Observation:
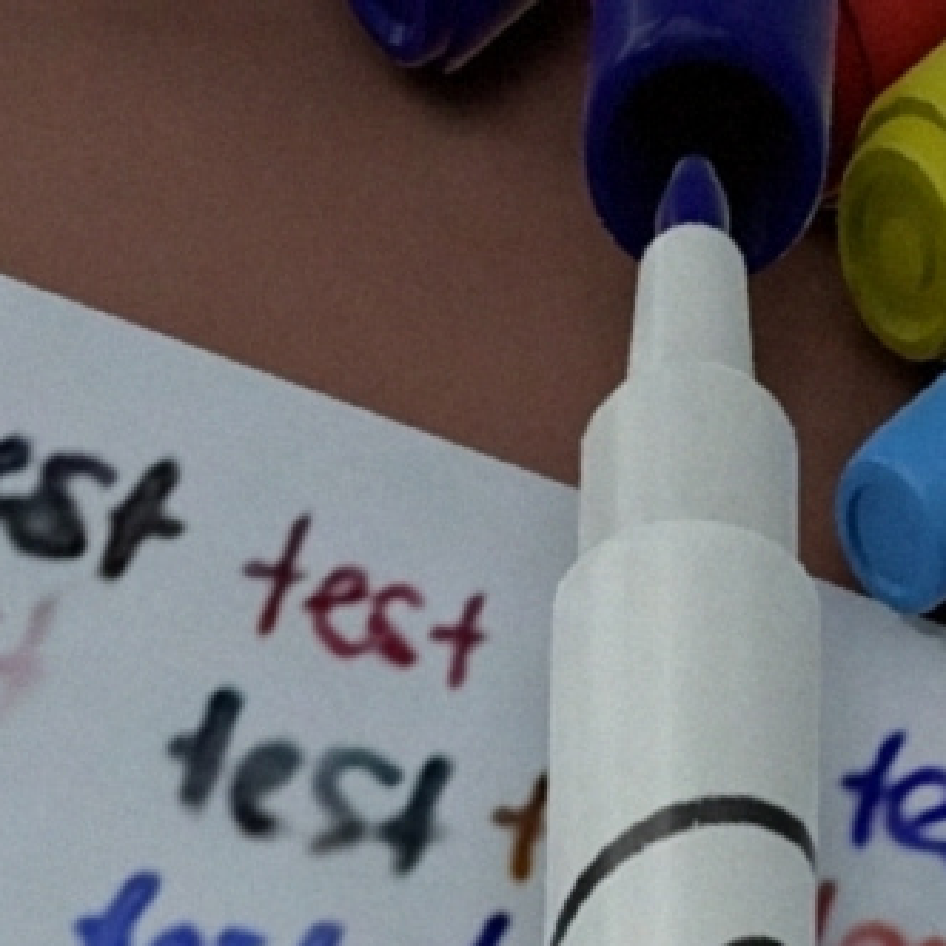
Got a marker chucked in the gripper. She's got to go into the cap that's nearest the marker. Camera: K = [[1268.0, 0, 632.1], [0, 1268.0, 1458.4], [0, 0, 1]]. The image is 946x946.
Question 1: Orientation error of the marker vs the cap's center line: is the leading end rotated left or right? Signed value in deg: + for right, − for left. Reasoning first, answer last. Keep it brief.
Leading end at (694, 160)
30 mm back along its center line: (684, 666)
If it were straight, that would be at (655, 658)
The difference has a component of 29.9 px right
At about 16.99 px/mm, that's 29.9 / 16.99 = 1.8 mm
Its rear end leans asin(1.8 / 30) = 3° that way, so its leading end points left
Final answer: -3
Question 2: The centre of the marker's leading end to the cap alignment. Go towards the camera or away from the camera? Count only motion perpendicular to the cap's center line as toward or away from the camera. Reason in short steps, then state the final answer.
Leading end at (694, 160), cap at (703, 173)
Gap along the axis ≈ 9.3 mm
Pushed straight in, it lands at (705, 7)
Its miss has a component of 165.6 px towards the camera
Scale that way ≈ 17.41 px/mm
Offset = 165.6 / 17.41 = 9.5 mm
Final answer: Away
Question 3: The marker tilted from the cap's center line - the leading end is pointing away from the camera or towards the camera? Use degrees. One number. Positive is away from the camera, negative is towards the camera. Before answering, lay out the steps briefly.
If it were straight, the marker would be seen about 43° from end-on
It's seen about 44° from end-on
Its rear end leans 44 - 43 = 1° away from the camera, so its leading end points towards the camera
Final answer: -1
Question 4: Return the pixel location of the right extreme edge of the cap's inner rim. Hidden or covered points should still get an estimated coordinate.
(804, 184)
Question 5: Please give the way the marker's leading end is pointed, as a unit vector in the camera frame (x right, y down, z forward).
[0.02, -1.00, 0.00]
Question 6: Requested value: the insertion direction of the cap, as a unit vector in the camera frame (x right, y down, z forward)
[0.08, -1.00, 0.02]
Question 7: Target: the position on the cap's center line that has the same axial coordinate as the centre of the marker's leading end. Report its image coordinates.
(692, 309)
